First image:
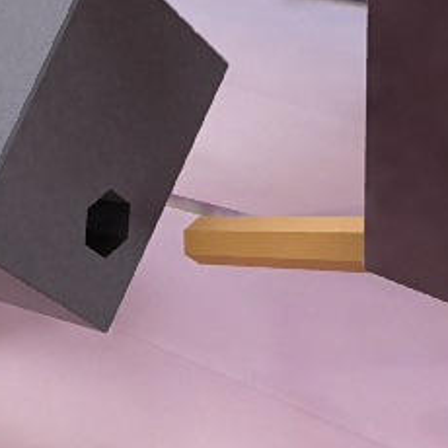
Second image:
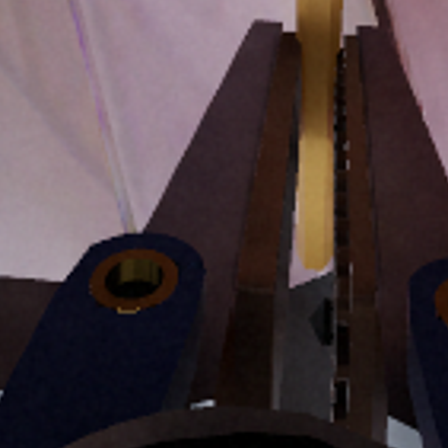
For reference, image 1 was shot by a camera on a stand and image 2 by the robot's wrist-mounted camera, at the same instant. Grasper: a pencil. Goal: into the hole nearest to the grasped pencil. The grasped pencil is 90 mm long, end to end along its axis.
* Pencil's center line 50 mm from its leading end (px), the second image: x=318, y=58
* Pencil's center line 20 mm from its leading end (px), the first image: x=326, y=243
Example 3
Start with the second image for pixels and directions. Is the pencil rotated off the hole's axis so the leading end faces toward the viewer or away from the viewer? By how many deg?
Away, 9 deg
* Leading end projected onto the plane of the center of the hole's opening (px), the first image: x=136, y=229
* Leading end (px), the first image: x=199, y=240
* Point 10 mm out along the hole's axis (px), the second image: x=338, y=283
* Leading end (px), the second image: x=314, y=254
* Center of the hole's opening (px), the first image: x=107, y=224
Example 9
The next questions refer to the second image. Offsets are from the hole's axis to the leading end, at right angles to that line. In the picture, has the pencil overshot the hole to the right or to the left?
It has overshot to the left.
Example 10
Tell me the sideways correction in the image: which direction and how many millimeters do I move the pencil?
Right, 4 mm
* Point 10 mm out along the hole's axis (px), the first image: x=162, y=233
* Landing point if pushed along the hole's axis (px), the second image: x=313, y=298
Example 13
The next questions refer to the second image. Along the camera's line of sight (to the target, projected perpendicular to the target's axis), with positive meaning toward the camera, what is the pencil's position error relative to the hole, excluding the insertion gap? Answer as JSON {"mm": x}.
{"mm": -4}
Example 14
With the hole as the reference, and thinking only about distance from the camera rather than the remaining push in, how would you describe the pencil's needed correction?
Closer to the camera
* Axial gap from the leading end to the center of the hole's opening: 11 mm
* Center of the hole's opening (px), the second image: x=336, y=322
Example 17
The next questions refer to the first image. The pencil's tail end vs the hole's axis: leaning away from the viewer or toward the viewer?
Toward
